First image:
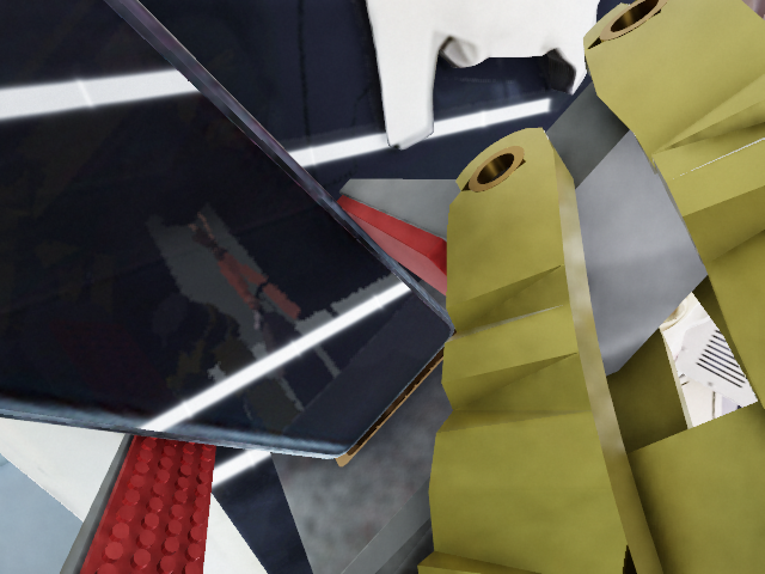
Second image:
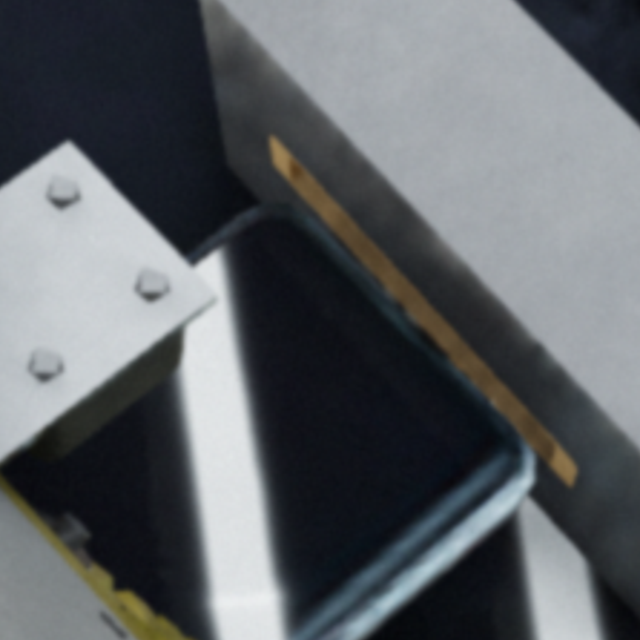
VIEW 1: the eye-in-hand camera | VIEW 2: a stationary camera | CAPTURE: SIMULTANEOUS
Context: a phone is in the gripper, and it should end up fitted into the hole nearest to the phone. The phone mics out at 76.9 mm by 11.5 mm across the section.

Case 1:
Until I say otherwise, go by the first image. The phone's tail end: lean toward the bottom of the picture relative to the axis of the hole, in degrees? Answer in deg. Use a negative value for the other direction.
4
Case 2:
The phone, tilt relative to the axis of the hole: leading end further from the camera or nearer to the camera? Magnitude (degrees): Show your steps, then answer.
If it were straight, the phone would be seen about 37° from end-on
It's seen about 30° from end-on
Its tail end leans 37 - 30 = 7° nearer to the camera, so its leading end points further from the camera
=> Further, 7°
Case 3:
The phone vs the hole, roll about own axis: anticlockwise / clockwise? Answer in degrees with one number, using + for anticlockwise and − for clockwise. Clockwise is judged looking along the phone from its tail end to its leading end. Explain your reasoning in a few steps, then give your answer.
Across its leading end, its midline runs from (341, 444) to (447, 326)
Matched to the hole, that would run from (342, 445) to (446, 326)
So it's rolled about 1° clockwise
=> -1
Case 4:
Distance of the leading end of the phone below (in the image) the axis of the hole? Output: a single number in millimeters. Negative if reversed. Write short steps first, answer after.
Leading end at (394, 385), hole at (403, 382)
Gap along the axis ≈ 4.6 mm
Pushed straight in, it lands at (399, 389)
Its miss has a component of 7.7 px toward the bottom of the picture
Scale that way ≈ 2.3 px/mm
Offset = 7.7 / 2.3 = 3.3 mm
=> 3.3
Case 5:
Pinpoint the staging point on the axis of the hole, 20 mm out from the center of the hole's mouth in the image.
(379, 365)
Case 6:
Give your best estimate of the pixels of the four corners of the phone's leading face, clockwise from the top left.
(438, 319), (456, 334), (348, 454), (335, 434)
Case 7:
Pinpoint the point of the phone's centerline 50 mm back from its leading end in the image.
(325, 354)
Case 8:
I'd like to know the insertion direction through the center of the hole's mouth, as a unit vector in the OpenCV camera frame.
[0.53, 0.52, 0.67]
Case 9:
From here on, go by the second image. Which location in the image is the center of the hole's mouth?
(418, 308)
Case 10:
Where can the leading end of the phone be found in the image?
(411, 332)
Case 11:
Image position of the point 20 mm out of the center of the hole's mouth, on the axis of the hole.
(338, 371)
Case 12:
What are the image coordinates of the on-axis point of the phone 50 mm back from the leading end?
(213, 491)
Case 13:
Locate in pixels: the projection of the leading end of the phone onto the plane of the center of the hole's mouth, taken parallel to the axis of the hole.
(429, 317)
